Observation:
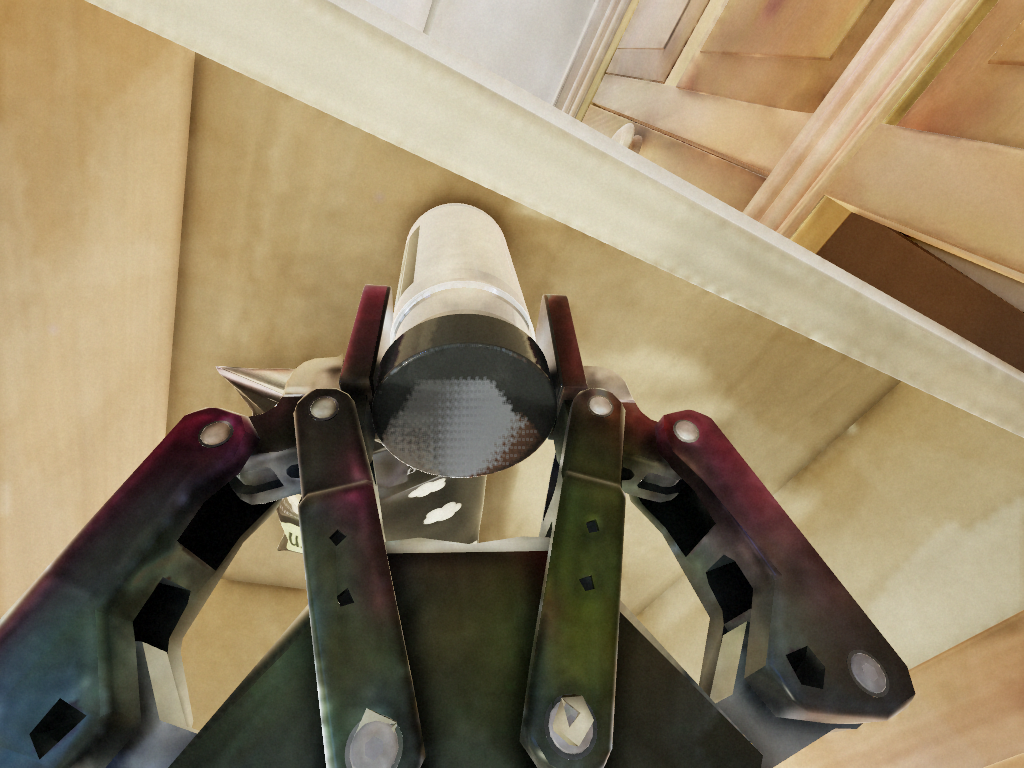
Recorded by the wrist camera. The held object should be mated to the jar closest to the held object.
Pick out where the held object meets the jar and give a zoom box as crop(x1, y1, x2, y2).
crop(310, 240, 620, 550)
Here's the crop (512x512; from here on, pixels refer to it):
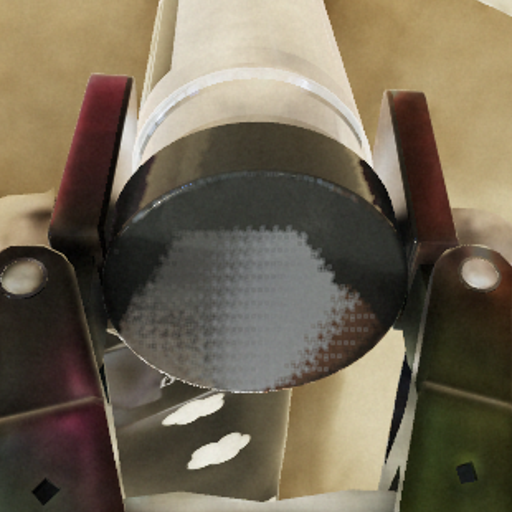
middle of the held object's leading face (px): x=256, y=242
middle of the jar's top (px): x=257, y=222
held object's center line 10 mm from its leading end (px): x=258, y=285
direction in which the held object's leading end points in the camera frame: [-0.11, -0.64, 0.76]
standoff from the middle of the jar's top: 5.2 mm
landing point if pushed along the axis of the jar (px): x=255, y=223
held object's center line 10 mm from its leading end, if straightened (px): x=258, y=282
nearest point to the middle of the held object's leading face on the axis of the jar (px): x=258, y=241

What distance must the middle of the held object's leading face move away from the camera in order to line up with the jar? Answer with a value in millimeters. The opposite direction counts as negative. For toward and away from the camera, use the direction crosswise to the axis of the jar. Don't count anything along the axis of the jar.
-0.1

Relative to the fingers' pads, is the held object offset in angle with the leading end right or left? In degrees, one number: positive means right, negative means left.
-2

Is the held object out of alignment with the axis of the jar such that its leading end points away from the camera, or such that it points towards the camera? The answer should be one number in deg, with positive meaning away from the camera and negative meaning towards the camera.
-4

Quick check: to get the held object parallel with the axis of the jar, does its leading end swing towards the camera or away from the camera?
away
